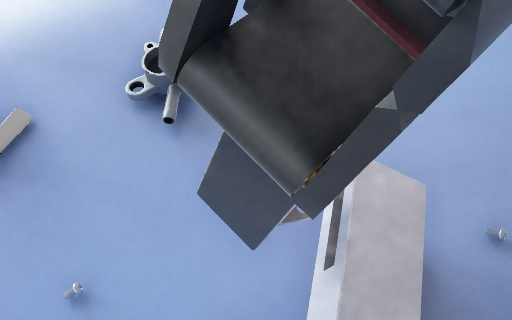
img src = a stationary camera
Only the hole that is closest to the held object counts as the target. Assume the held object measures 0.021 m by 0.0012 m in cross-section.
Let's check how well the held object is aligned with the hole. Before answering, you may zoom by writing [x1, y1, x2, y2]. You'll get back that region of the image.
[260, 150, 430, 320]
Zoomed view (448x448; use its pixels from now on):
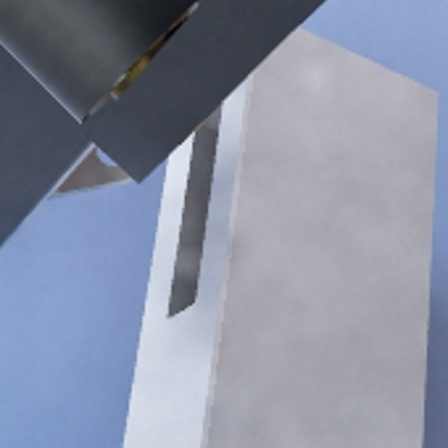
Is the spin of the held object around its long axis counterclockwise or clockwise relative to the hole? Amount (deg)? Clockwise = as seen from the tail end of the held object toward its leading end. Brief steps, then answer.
Across its leading end, its midline runs from (135, 187) to (150, 144)
Matched to the hole, that would run from (135, 188) to (150, 144)
So it's rolled about 1° counterclockwise
=> 1° counterclockwise
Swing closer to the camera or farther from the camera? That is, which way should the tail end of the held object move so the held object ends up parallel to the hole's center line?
Closer
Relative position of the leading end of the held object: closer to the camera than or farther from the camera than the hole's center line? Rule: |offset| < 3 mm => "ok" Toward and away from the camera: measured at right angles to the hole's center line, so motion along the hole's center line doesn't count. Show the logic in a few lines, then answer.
Leading end at (143, 166), hole at (195, 206)
Gap along the axis ≈ 8.1 mm
Pushed straight in, it lands at (206, 193)
Its miss has a component of 5.0 px closer to the camera
Scale that way ≈ 3.67 px/mm
Offset = 5.0 / 3.67 = 1.4 mm
=> ok
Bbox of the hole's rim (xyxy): [166, 97, 223, 320]
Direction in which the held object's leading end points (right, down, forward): [0.93, 0.34, -0.09]
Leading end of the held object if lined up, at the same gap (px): (132, 179)
